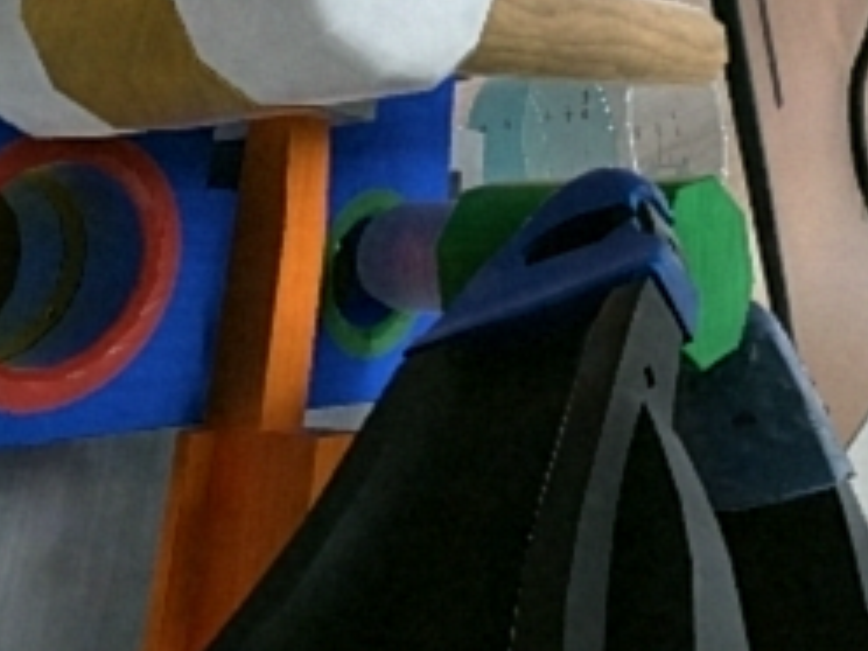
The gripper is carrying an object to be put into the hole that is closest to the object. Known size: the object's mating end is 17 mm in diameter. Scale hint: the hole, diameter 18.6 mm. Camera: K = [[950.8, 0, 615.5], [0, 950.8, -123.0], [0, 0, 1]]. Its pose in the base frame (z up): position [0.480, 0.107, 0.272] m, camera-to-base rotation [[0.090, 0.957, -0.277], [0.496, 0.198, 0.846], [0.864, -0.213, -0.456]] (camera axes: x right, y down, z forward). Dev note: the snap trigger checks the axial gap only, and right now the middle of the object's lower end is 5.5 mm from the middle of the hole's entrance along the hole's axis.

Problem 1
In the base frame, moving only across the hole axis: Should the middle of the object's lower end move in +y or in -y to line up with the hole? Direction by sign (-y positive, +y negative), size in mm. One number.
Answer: -2.3
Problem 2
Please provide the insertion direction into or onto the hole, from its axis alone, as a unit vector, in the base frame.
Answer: [0.00, 0.00, -1.00]
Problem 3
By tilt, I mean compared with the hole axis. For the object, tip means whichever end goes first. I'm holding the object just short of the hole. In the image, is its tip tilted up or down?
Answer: Up
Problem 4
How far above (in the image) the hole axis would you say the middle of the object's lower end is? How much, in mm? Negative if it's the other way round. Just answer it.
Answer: 2.8
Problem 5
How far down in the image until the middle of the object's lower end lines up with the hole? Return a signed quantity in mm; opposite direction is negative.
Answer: 2.8
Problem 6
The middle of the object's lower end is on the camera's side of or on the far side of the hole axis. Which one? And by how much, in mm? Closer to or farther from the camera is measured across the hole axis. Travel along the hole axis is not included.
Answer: Camera's side, 2.6 mm
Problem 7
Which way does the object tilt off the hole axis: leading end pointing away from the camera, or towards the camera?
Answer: Away
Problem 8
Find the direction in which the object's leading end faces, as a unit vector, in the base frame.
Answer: [-0.04, 0.14, -0.99]
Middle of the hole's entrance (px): x=376, y=271
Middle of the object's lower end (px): x=390, y=253
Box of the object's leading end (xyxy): [354, 206, 425, 302]
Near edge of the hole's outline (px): x=333, y=273
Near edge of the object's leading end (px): x=354, y=254
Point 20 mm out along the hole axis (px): x=468, y=268
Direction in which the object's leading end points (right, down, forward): [-0.79, 0.20, 0.58]
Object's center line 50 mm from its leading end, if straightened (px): x=652, y=242
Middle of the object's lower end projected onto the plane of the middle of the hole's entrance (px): x=366, y=254
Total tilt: 8°
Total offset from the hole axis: 3.8 mm
